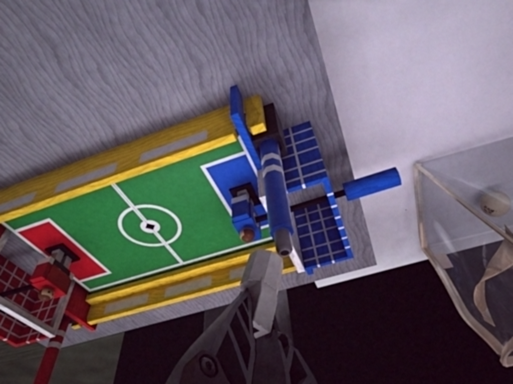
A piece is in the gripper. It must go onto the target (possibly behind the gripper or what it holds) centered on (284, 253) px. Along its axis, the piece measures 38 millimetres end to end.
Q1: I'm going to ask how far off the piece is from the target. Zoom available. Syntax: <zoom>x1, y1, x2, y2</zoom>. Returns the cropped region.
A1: <zoom>230, 230, 330, 330</zoom>
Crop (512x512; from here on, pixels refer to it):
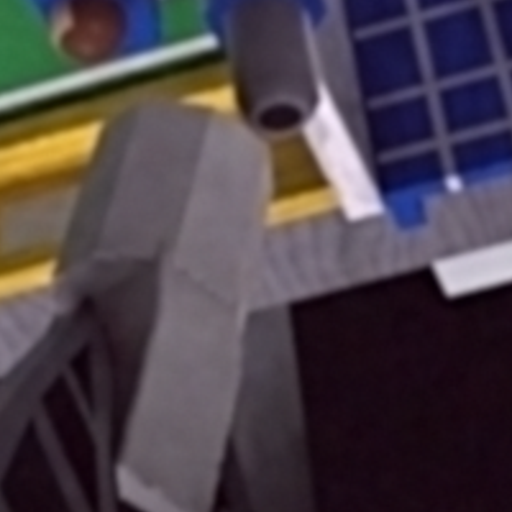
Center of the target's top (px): [280, 117]
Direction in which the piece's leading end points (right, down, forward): [0.23, -0.63, 0.74]
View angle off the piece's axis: 52°
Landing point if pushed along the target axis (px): [182, 109]
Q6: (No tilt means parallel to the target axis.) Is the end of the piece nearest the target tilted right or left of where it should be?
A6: right
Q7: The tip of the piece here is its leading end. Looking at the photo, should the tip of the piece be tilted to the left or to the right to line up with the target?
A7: To the left.
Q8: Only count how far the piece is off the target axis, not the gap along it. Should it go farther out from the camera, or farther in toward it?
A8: Farther out from the camera, 3 mm.
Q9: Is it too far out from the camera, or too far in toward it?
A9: Too far in toward the camera, 3 mm.
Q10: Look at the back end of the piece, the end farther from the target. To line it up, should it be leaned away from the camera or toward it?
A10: Away
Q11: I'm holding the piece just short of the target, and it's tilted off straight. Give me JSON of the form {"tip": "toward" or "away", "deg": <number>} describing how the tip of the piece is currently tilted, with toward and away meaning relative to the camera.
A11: {"tip": "away", "deg": 4}
